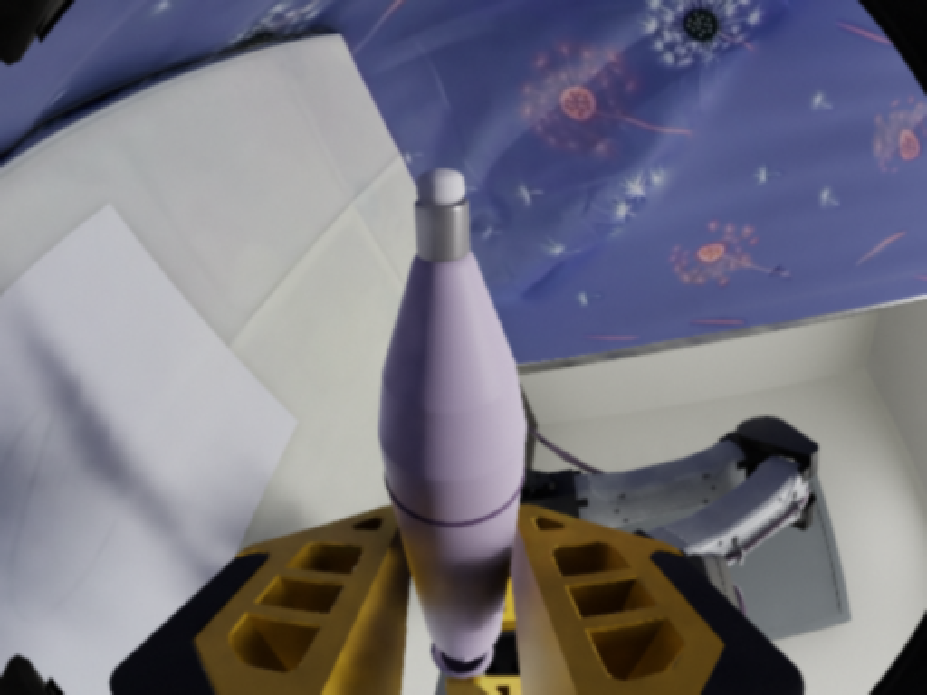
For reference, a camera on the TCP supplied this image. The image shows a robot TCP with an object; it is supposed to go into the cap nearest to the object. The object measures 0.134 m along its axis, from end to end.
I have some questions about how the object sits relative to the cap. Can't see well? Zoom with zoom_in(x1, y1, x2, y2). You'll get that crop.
zoom_in(380, 500, 570, 690)
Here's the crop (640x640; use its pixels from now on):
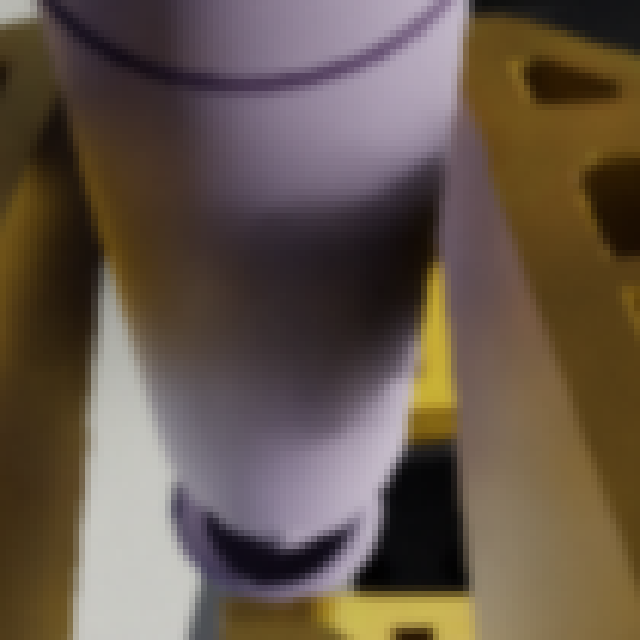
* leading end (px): (285, 469)
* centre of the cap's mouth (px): (267, 504)
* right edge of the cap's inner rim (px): (355, 502)
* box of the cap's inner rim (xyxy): [181, 424, 355, 585]
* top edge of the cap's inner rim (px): (268, 423)
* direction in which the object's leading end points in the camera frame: [0.02, 0.83, 0.56]
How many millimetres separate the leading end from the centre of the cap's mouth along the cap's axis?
Unclear when looking along the axis: probably 13 to 30 mm. A look from the side would settle it.
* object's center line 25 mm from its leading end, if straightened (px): (237, 436)
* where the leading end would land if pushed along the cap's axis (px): (308, 484)
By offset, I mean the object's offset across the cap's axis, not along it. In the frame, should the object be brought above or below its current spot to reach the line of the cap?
Below
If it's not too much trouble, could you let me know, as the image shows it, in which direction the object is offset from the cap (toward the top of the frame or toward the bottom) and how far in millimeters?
Toward the top of the frame, 2.1 mm
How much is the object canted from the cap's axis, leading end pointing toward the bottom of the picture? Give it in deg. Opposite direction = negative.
11
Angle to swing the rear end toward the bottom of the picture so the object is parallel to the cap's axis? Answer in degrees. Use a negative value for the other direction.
11
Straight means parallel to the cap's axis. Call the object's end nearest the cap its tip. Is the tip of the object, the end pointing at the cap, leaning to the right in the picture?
No
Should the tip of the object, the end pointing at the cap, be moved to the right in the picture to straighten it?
Yes
